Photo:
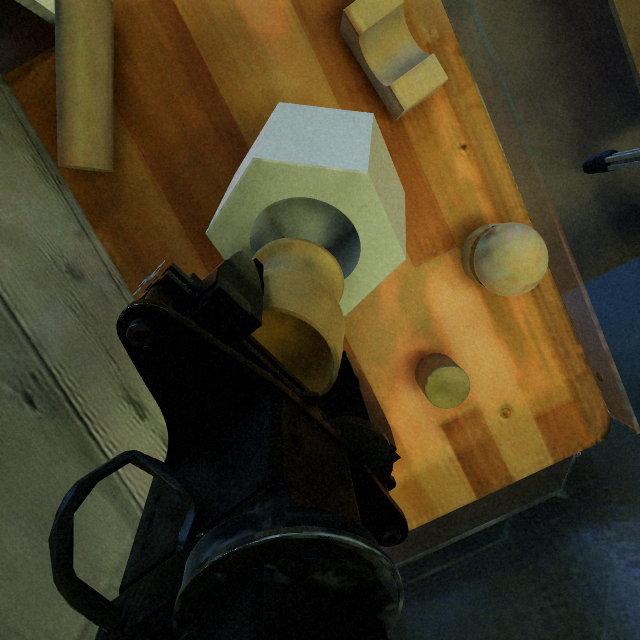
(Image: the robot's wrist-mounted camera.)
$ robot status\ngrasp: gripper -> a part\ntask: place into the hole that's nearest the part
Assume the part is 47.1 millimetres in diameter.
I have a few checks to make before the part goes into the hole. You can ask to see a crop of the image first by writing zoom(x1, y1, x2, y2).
zoom(110, 70, 450, 410)
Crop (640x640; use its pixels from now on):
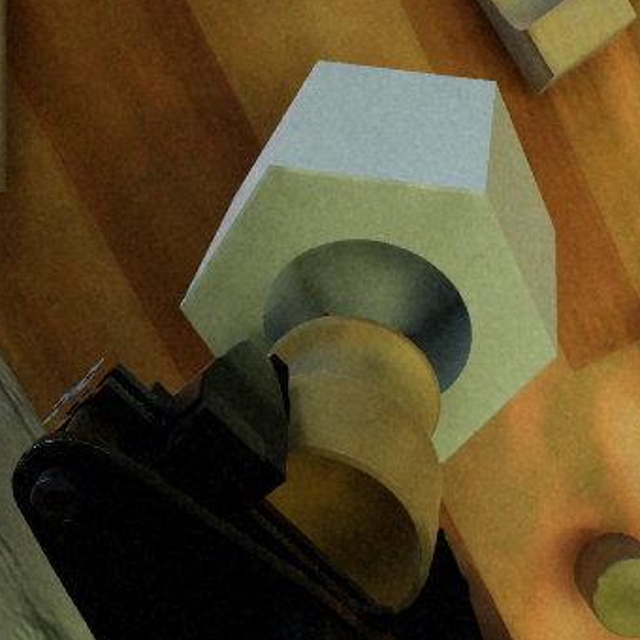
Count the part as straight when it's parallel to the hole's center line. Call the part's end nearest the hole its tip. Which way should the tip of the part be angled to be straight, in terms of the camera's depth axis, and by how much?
Toward the camera, 10°
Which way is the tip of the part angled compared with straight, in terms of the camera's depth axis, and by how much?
Away from the camera, 10°
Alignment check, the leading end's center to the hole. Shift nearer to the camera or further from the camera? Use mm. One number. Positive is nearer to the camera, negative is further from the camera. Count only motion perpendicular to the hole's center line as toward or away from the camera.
11.5
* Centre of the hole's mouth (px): [366, 333]
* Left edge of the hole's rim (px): [263, 307]
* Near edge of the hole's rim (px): [388, 243]
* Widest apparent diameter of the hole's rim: 211 px
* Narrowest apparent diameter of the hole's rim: 170 px
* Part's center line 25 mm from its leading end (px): [332, 457]
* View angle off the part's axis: 31°
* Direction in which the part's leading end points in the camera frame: [0.10, -0.56, 0.82]
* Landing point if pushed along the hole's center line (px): [356, 370]
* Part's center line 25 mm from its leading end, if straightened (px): [331, 472]
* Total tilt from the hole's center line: 10°
